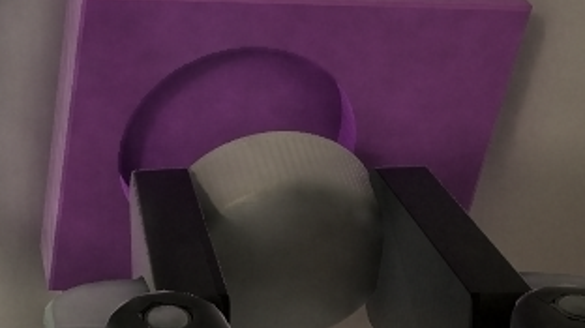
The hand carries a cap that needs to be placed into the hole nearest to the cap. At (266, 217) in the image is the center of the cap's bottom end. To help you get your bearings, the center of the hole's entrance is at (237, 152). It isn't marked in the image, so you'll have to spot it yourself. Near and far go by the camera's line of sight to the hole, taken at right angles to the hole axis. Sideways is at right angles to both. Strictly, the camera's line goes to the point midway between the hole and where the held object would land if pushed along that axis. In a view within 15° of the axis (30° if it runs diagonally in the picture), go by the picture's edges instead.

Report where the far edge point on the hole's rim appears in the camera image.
(275, 237)

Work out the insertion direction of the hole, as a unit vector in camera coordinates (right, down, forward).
[-0.06, -0.48, 0.87]

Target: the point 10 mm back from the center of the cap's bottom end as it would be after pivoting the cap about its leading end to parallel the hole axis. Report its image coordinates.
(287, 264)

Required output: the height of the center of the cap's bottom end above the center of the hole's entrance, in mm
13

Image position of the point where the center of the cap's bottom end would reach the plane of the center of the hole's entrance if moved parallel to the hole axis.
(242, 162)

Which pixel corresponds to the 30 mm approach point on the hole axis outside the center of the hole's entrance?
(297, 288)

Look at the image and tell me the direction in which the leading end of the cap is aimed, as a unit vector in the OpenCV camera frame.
[-0.04, -0.53, 0.84]

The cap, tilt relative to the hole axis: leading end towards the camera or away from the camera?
Towards

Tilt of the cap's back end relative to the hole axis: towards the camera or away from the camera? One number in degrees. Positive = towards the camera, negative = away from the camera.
-3

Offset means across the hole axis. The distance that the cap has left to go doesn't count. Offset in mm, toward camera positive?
-2 mm

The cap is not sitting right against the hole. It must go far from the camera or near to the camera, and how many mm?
Near to the camera, by 2 mm.

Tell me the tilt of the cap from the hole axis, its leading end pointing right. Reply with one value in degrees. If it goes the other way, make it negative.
+3

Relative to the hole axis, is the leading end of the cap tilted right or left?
Right

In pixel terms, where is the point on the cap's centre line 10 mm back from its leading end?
(285, 268)

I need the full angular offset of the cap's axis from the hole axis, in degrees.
4
